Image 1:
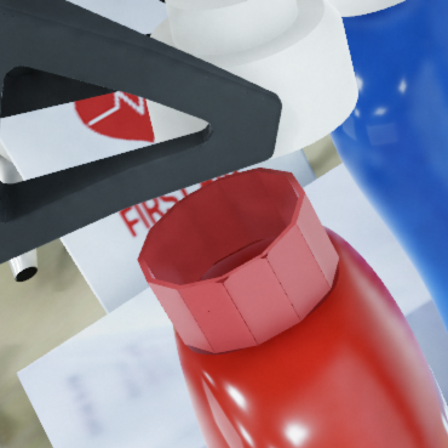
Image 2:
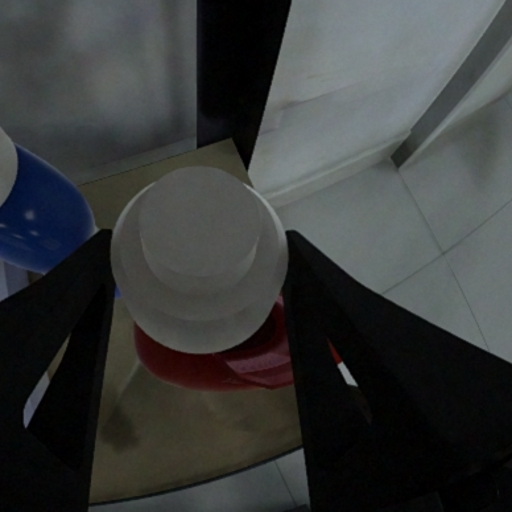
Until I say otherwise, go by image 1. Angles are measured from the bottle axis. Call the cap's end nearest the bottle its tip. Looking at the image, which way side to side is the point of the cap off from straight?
Left
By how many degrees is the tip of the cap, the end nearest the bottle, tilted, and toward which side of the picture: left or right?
13° to the left
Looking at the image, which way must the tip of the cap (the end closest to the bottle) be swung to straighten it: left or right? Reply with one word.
right
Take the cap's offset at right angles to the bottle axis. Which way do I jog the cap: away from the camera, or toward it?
toward
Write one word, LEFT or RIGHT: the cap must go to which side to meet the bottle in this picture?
LEFT
